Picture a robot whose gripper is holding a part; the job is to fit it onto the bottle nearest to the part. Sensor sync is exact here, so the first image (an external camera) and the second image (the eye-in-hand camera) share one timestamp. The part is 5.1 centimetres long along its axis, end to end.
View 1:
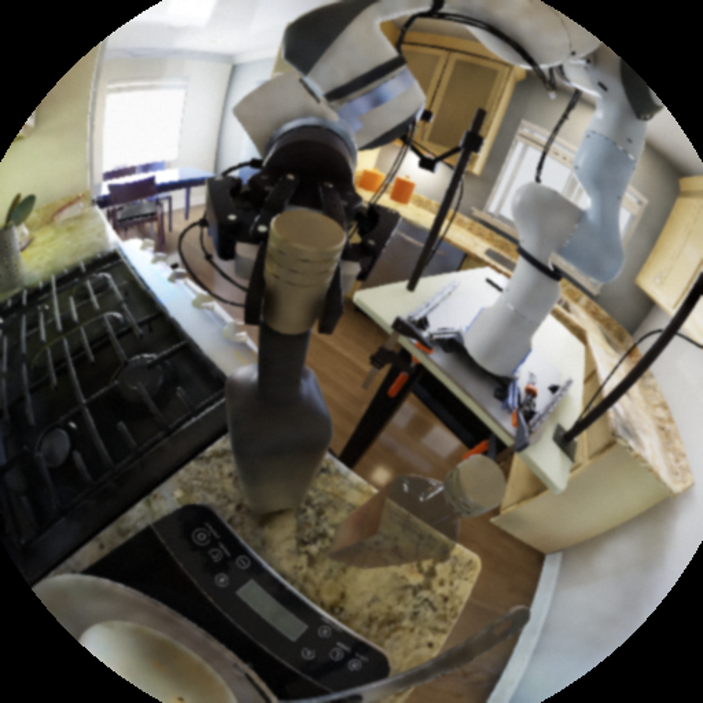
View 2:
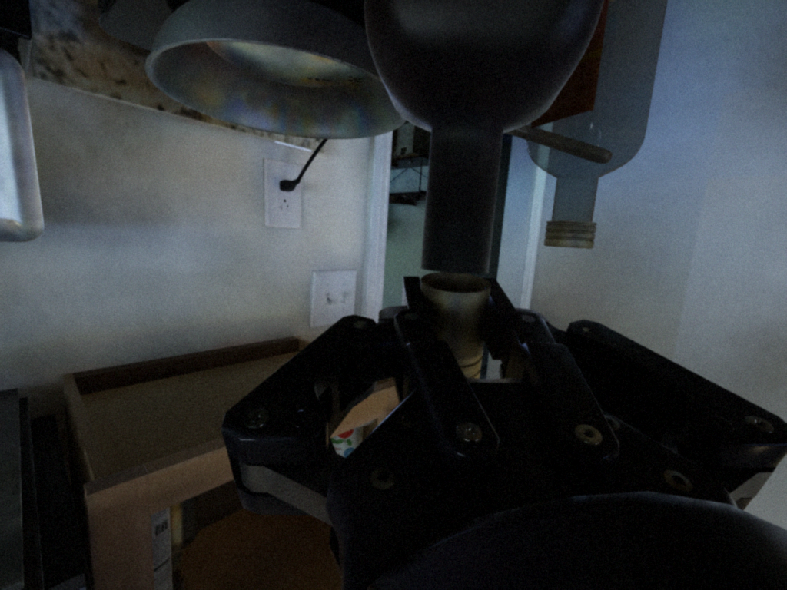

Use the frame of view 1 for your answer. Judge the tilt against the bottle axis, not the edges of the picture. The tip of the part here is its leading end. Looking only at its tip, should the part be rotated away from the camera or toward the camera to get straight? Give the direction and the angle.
Toward the camera, 10°
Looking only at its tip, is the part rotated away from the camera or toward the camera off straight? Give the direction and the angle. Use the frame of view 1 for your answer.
Away from the camera, 10°
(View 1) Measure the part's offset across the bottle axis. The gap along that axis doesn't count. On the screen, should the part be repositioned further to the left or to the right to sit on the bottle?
It should be repositioned further to the left.
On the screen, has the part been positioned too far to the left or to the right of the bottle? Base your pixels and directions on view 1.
It has been positioned too far to the right.
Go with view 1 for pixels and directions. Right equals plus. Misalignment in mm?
1 mm
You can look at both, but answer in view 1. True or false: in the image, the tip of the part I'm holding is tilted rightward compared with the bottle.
False
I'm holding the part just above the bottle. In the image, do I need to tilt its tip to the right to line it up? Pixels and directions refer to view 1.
Yes
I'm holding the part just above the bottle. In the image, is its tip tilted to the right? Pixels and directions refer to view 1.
No
